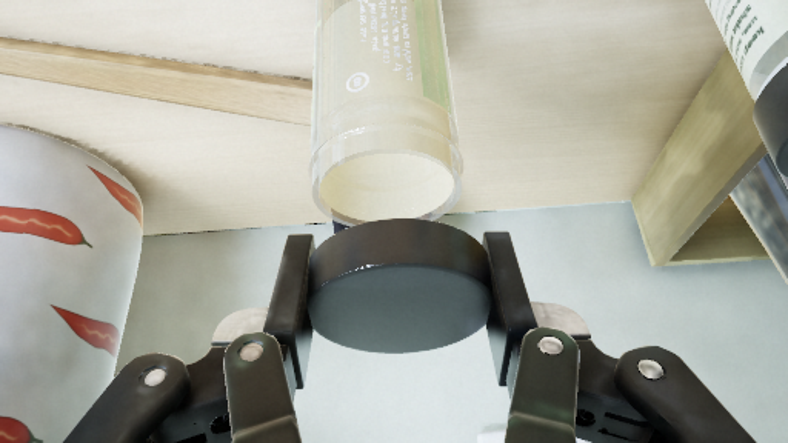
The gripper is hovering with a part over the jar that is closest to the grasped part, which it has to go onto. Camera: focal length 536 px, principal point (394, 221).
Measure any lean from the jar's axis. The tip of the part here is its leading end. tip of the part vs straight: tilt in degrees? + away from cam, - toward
+8°
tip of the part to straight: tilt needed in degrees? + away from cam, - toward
-8°
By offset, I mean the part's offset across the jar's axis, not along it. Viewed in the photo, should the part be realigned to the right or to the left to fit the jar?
Left
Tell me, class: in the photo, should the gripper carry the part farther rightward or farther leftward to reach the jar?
It should carry it farther leftward.
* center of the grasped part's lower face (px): (398, 273)
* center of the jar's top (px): (387, 194)
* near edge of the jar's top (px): (384, 148)
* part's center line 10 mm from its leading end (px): (399, 305)
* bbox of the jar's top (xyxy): [311, 148, 462, 230]
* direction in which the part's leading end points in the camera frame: [-0.03, -0.79, 0.61]
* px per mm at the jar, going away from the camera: 1.8
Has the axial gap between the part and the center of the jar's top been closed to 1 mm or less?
no
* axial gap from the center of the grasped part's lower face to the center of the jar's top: 26 mm
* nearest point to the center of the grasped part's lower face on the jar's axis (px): (391, 274)
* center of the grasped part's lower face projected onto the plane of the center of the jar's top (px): (394, 193)
